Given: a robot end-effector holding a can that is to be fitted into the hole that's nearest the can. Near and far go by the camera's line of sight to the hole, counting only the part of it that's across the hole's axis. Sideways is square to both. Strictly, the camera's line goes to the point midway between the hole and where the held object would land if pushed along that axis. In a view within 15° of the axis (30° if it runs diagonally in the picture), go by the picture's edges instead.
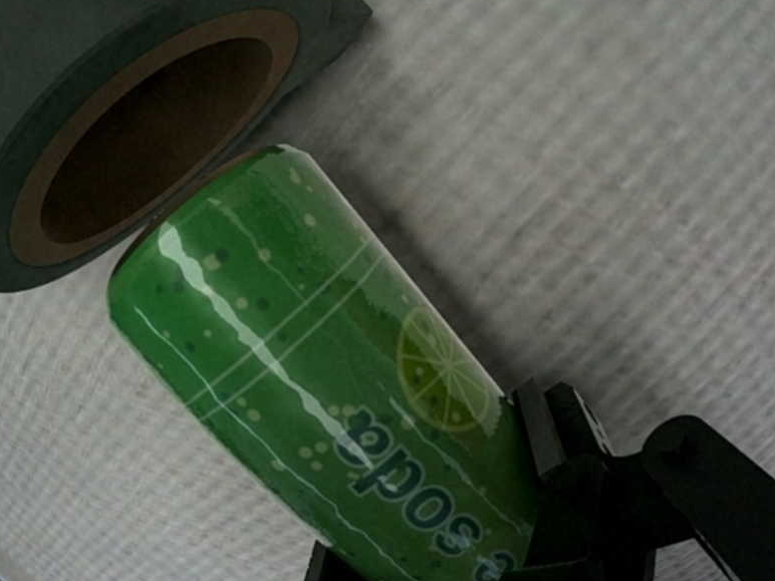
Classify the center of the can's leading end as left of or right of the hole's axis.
left
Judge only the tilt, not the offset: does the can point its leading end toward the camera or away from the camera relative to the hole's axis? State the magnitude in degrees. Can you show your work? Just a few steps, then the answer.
Leading end at (190, 216)
50 mm back along its center line: (338, 388)
If it were straight, that would be at (341, 387)
The difference has a component of 1.0 px away from the camera
At about 1.06 px/mm, that's 1.0 / 1.06 = 0.9 mm
Its back end leans asin(0.9 / 50) = 1° that way, so its leading end points toward the camera
So: 1 degree toward
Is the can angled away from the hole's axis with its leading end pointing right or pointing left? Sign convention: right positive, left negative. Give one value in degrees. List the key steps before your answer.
Leading end at (190, 216)
50 mm back along its center line: (338, 388)
If it were straight, that would be at (341, 387)
The difference has a component of 3.3 px left
At about 4.44 px/mm, that's 3.3 / 4.44 = 0.7 mm
Its back end leans asin(0.7 / 50) = 1° that way, so its leading end points right
So: 1
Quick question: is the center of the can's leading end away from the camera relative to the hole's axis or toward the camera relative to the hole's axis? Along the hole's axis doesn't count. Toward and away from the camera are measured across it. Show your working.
Leading end at (190, 216), hole at (160, 146)
Gap along the axis ≈ 14.6 mm
Pushed straight in, it lands at (151, 167)
Its miss has a component of 10.3 px away from the camera
Scale that way ≈ 1.48 px/mm
Offset = 10.3 / 1.48 = 7.0 mm
So: away
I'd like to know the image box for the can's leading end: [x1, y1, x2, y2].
[101, 139, 278, 291]
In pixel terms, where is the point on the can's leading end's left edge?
(107, 291)
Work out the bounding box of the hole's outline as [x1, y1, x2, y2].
[40, 37, 272, 243]
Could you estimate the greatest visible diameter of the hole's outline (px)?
293
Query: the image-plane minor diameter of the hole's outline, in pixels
99
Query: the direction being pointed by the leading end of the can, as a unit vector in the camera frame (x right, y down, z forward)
[-0.62, -0.76, -0.20]
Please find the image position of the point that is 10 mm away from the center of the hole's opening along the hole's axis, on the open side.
(188, 181)
